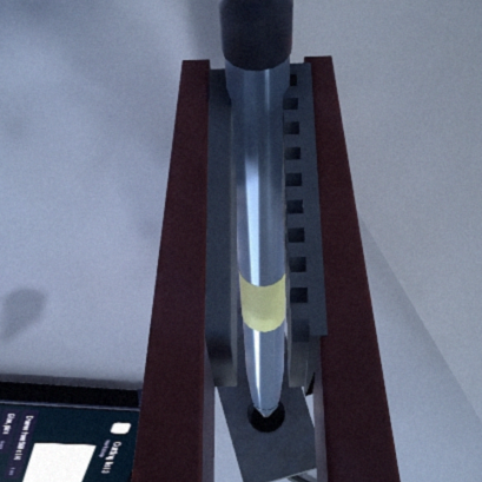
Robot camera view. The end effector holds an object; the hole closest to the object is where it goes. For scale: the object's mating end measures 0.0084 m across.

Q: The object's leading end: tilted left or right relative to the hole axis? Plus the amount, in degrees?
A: 0.4° left

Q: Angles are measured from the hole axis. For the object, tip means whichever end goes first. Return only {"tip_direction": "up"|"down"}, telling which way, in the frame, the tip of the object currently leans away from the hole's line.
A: {"tip_direction": "down"}

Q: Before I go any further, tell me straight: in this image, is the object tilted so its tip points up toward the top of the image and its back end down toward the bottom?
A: No
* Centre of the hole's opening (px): (266, 413)
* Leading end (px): (266, 413)
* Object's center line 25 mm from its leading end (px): (265, 370)
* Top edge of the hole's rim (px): (265, 393)
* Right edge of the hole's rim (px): (285, 413)
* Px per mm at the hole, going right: 3.9
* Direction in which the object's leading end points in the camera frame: [0.05, 0.56, 0.82]
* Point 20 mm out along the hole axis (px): (264, 408)
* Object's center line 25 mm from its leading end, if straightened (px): (264, 407)
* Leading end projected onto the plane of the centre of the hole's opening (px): (266, 413)
